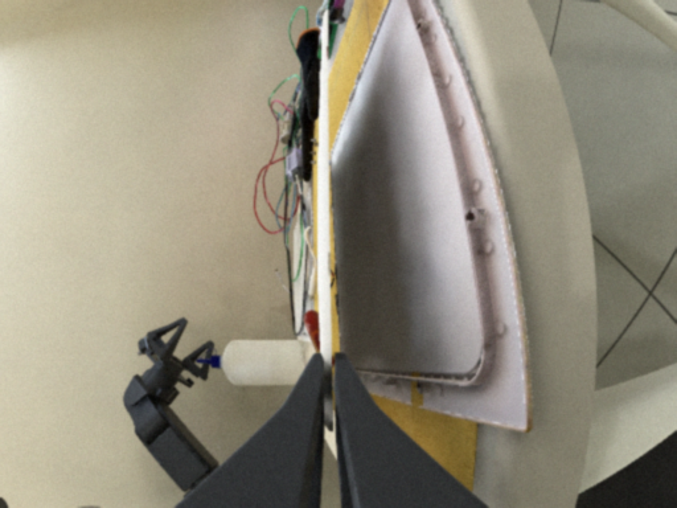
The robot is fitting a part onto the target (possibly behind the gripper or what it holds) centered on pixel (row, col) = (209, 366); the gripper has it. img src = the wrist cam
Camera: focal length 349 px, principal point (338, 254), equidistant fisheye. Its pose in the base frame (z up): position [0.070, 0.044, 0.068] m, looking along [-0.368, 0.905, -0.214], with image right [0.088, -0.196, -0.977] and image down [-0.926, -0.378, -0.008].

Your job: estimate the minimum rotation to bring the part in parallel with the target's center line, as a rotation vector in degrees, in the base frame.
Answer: [9, 5, 0]
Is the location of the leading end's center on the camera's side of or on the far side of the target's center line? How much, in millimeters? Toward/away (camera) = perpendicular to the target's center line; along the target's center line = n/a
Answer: Can't tell exactly from this view: probably between 0.0 mm and 12.0 mm to the far side. A closer look or another angle would help.
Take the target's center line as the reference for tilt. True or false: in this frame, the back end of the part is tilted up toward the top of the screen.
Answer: False
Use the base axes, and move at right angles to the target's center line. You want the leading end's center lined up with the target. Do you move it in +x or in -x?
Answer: +x
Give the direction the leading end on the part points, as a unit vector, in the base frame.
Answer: [0.08, -0.16, -0.98]
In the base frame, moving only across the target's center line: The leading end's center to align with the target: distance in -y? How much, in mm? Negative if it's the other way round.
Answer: 2.2
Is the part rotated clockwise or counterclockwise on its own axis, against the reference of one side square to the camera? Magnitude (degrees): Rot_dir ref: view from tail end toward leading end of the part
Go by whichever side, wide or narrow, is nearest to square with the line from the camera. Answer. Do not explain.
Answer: counterclockwise, 20.8°
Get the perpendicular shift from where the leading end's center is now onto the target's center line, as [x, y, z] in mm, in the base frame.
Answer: [19.7, -2.2, 0.0]
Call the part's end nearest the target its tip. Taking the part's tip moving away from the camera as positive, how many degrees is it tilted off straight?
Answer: -10.3°
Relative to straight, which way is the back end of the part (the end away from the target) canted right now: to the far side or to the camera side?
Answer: Far side
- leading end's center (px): (328, 238)
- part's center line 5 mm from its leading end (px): (320, 238)
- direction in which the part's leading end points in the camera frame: [1.00, -0.01, 0.03]
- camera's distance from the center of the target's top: 20.9 cm
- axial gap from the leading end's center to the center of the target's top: 21.1 mm
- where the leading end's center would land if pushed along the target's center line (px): (361, 239)
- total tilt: 10.4°
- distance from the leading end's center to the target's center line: 19.8 mm
